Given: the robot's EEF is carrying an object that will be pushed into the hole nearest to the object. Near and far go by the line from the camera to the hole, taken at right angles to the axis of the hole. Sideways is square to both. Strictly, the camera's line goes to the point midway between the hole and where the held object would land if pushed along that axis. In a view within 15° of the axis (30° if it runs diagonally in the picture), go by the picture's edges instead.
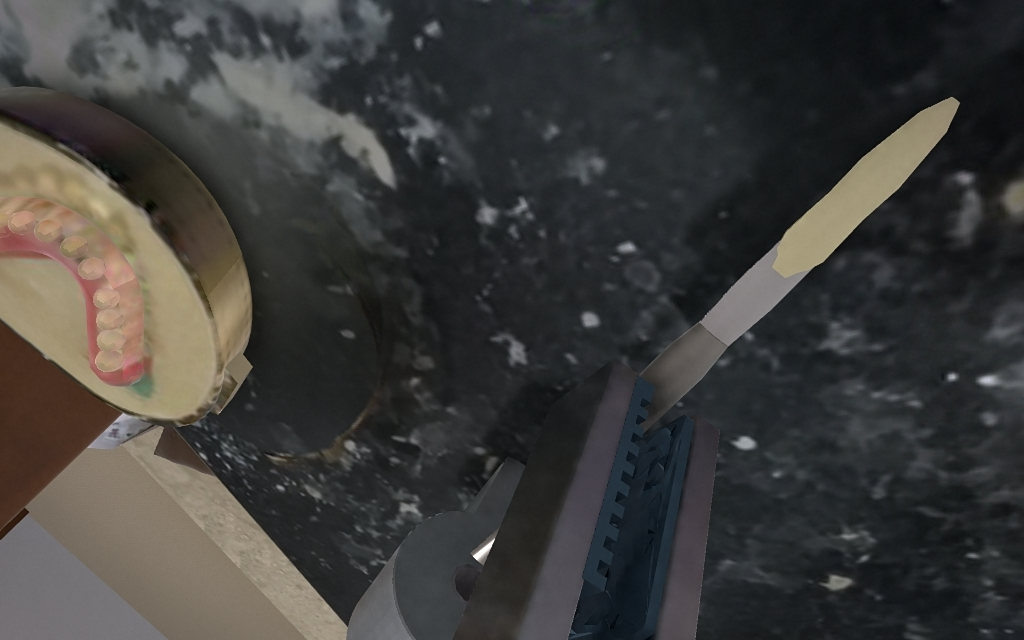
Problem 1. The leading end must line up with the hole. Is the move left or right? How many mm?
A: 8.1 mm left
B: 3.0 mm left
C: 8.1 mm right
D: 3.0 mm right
D
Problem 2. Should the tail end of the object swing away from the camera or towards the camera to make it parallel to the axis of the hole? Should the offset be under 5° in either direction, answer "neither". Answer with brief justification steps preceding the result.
If it were straight, the object would be seen about 35° from end-on
It's seen about 47° from end-on
Its tail end leans 47 - 35 = 12° away from the camera, so its leading end points towards the camera
=> towards
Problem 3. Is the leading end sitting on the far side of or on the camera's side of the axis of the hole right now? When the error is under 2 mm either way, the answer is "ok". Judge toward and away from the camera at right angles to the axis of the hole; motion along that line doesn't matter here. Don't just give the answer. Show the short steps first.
Leading end at (479, 560), hole at (472, 585)
Gap along the axis ≈ 22.5 mm
Pushed straight in, it lands at (444, 597)
Its miss has a component of 28.4 px towards the camera
Scale that way ≈ 3.36 px/mm
Offset = 28.4 / 3.36 = 8.5 mm
=> camera's side
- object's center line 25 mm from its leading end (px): (540, 501)
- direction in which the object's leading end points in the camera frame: [-0.57, 0.70, 0.43]
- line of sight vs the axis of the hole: 33°
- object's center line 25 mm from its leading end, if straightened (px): (526, 510)
